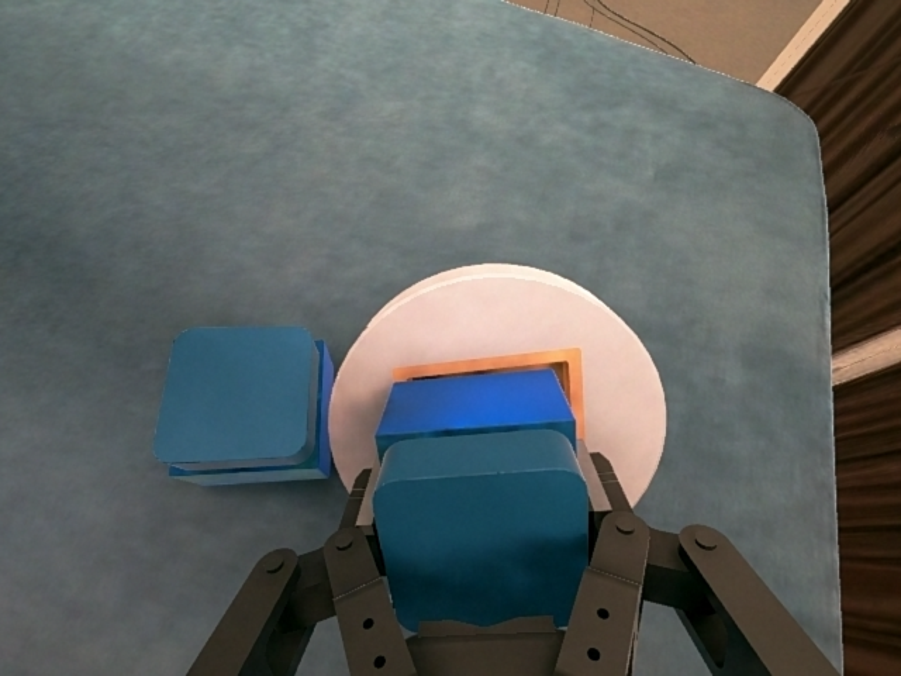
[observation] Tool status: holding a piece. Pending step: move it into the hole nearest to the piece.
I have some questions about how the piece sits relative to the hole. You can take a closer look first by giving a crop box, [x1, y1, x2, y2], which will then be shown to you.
[220, 276, 620, 676]
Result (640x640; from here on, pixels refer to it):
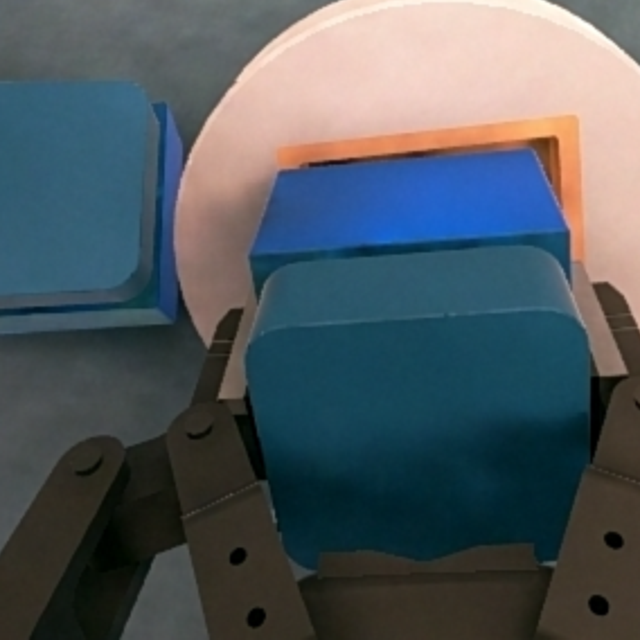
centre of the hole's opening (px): (439, 262)
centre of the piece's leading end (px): (415, 269)
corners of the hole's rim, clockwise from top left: (297, 163), (558, 135), (570, 353), (336, 373)
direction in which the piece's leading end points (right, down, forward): [0.03, -0.35, 0.94]
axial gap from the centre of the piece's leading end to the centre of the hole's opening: 1.8 mm
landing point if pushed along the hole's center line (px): (415, 265)
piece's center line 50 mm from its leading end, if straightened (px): (421, 417)
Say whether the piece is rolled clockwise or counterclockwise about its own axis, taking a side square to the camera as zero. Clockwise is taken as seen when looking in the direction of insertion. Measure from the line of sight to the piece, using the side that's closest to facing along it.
counterclockwise
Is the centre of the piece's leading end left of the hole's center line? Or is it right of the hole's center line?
left
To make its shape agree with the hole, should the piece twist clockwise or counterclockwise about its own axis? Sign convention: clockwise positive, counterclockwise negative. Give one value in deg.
-1
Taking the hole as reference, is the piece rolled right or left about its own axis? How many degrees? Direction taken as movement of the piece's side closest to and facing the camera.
right, 1°
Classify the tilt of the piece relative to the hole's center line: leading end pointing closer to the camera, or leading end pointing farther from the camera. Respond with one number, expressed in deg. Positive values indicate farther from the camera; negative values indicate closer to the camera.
-1
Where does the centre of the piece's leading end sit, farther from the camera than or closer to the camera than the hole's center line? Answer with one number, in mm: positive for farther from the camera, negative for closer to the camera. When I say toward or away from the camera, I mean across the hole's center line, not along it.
0.4
